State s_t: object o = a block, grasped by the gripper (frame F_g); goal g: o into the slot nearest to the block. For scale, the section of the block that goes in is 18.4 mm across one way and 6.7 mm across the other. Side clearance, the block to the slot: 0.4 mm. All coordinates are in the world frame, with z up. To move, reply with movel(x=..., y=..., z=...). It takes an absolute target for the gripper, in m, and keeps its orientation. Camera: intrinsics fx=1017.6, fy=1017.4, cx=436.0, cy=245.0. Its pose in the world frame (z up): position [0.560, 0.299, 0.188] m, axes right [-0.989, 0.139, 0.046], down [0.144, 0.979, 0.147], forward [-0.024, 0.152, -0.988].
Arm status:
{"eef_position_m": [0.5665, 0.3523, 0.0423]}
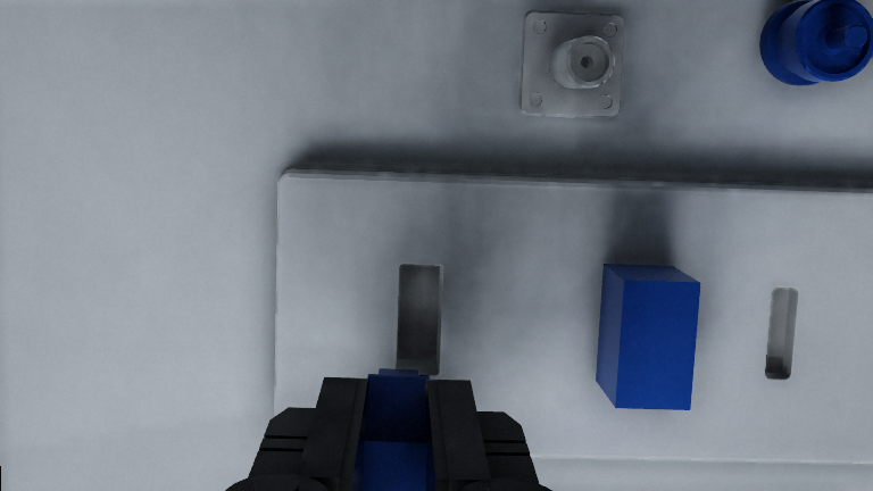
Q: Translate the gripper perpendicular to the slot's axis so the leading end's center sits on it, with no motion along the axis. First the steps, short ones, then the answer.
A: Now at [0.5665, 0.3523, 0.0423]
Move by [-0.0062, -0.0152, 0.0000]
x: 0.5665 - 0.0062 = 0.5603
y: 0.3523 - 0.0152 = 0.3371
z: 0.0423 + 0.0000 = 0.0423
=> movel(x=0.5603, y=0.3371, z=0.0423)
